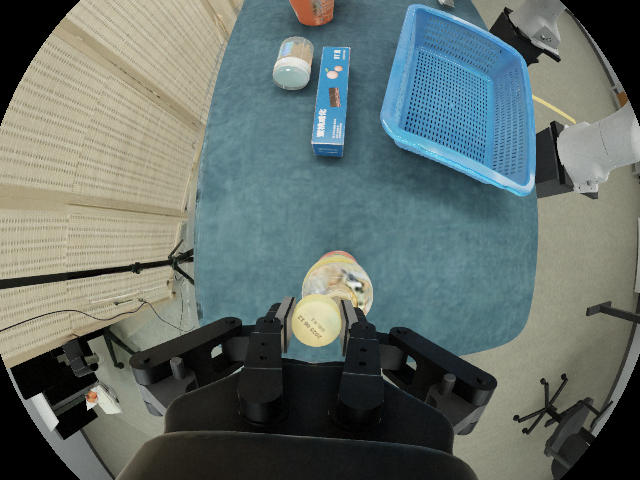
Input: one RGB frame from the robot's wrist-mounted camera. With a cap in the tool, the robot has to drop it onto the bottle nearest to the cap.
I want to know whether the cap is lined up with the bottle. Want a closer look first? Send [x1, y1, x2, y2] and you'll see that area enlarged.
[230, 250, 360, 380]
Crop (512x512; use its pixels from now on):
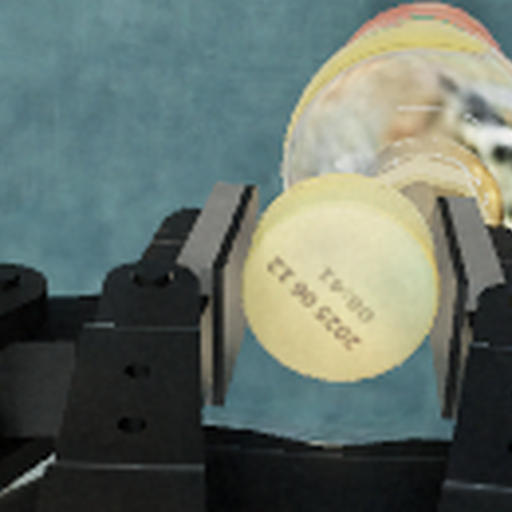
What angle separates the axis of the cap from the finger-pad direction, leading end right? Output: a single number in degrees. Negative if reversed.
0
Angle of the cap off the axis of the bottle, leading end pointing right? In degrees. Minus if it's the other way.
-4
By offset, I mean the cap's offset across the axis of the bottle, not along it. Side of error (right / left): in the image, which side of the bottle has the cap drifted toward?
Left
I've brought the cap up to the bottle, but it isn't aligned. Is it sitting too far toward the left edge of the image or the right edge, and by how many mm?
The left edge, 13 mm
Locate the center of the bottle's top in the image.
(423, 238)
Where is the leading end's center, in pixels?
(342, 261)
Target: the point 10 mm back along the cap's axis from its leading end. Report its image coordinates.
(340, 281)
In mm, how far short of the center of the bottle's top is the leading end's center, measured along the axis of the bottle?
16 mm
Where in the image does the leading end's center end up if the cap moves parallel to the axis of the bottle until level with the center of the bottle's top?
(350, 233)
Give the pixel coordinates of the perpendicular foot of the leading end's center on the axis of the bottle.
(422, 266)
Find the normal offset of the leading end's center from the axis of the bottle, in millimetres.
13
